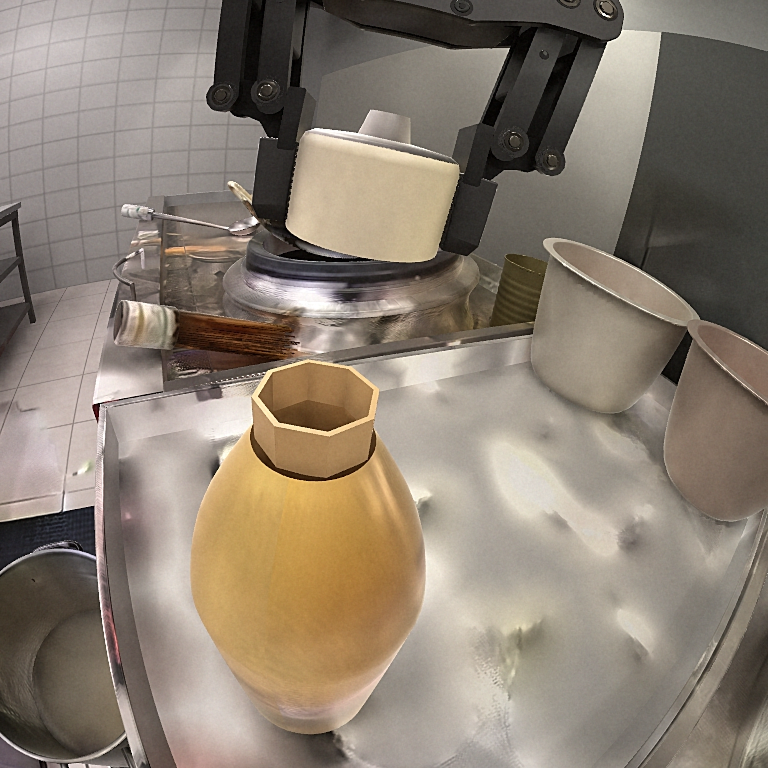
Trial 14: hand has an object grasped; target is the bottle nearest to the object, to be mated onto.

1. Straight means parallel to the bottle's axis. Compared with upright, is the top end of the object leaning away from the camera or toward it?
toward
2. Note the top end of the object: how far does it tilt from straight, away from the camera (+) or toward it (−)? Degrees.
-4°
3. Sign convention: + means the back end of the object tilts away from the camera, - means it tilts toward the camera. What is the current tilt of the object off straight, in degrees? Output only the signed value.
-4
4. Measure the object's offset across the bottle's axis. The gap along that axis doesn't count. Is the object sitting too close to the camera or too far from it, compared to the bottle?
Too far
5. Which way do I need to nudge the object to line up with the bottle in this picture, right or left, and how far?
Left, 6.9 mm
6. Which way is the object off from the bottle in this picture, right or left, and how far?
Right, 6.9 mm
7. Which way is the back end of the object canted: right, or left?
It's canted right.
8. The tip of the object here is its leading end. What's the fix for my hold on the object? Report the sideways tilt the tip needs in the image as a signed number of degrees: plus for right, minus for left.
5°
